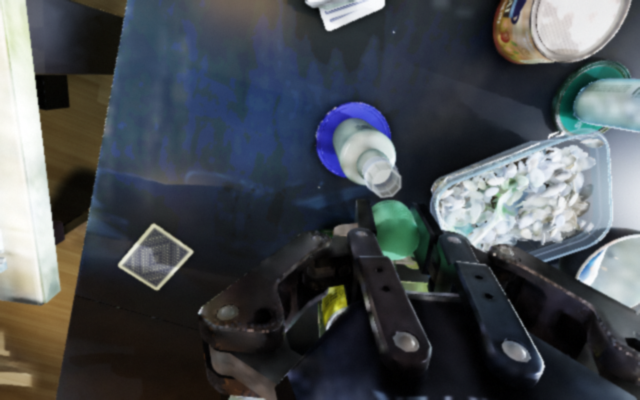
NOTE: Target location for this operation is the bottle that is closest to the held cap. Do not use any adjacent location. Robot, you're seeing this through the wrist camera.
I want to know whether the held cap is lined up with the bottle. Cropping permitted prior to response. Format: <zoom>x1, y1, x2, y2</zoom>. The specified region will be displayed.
<zoom>310, 120, 440, 250</zoom>
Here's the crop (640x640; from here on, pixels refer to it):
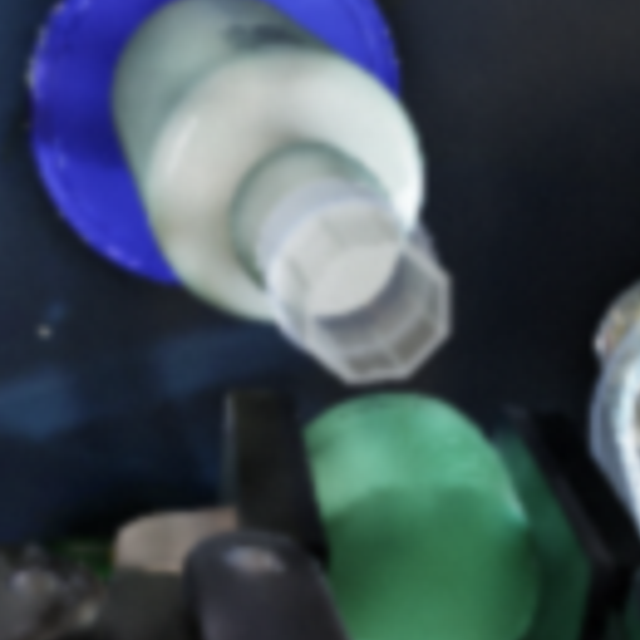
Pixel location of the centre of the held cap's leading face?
[385, 493]
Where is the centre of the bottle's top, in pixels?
[377, 313]
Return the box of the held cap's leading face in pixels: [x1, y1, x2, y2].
[275, 392, 498, 587]
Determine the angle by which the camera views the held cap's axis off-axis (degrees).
29
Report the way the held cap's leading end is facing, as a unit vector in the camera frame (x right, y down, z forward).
[0.06, -0.41, 0.91]
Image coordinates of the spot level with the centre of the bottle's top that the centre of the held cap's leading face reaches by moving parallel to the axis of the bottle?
[319, 376]
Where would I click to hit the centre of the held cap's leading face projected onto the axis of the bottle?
[457, 419]
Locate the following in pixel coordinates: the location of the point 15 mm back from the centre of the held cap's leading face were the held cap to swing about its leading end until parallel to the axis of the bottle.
[422, 557]
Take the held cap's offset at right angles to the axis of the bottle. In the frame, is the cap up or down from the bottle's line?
It's down from the line in the frame.
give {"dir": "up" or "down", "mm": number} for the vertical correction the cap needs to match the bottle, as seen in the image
{"dir": "up", "mm": 9}
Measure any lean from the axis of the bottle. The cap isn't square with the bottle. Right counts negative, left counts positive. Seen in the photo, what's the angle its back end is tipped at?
6°
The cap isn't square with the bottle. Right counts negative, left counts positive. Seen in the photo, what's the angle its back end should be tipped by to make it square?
-6°
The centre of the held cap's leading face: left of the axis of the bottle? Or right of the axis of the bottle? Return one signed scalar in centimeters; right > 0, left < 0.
-0.7
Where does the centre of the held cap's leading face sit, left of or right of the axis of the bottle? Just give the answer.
Left
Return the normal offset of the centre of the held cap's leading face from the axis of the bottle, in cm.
1.1
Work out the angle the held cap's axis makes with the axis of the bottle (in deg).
6
